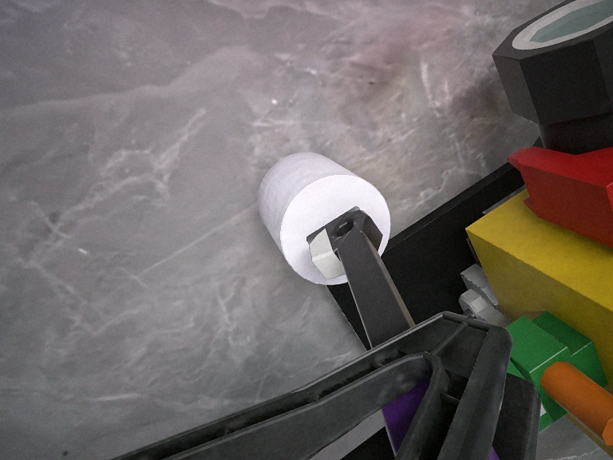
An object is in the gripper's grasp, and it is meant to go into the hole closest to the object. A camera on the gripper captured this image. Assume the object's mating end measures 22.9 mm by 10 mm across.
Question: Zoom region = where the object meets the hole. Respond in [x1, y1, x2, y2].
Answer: [280, 110, 550, 380]
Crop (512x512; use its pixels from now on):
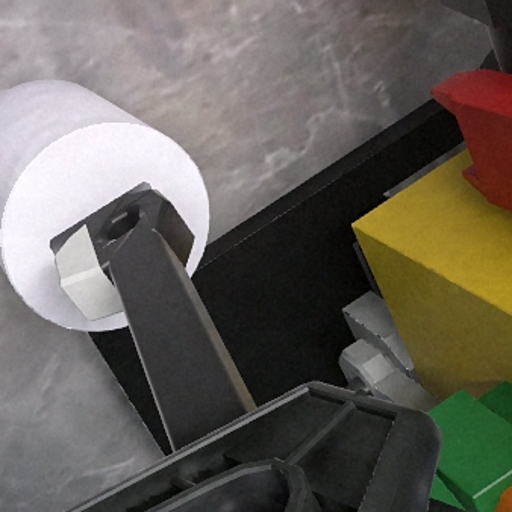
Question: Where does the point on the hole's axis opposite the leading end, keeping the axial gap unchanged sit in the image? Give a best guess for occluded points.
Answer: (138, 260)
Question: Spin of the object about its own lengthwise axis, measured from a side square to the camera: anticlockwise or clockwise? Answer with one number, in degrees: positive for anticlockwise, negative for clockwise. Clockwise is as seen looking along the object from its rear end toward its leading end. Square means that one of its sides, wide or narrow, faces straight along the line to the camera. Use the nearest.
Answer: +13
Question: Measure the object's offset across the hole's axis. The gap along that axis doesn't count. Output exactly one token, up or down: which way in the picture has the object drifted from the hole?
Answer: up
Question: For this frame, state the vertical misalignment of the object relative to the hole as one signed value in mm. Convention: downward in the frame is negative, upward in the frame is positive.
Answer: +6.4 mm
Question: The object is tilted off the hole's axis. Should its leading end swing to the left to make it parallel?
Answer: yes
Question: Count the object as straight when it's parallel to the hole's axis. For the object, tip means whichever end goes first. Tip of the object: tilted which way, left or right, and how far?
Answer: 9° to the right
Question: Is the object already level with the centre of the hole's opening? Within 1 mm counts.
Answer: no
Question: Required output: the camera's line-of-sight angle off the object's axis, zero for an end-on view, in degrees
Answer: 26
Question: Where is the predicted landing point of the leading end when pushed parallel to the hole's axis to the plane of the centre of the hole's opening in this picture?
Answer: (89, 202)
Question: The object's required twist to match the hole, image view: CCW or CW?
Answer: CW
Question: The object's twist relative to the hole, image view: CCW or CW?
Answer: CCW
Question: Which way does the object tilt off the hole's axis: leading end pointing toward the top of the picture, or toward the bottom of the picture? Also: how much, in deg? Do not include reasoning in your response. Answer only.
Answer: 5° up
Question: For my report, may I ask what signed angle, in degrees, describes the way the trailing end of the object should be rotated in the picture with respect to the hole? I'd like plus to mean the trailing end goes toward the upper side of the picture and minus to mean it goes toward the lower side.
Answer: +5°
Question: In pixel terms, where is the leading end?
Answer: (116, 229)
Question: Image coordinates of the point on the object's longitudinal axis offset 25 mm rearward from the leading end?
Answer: (143, 295)
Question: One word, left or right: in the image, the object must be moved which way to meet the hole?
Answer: right
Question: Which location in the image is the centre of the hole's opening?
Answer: (108, 231)
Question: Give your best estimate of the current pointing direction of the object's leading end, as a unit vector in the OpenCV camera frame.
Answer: [-0.10, -0.41, 0.91]
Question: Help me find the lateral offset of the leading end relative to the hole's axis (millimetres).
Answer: 7.7
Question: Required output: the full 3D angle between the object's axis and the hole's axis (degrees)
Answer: 11
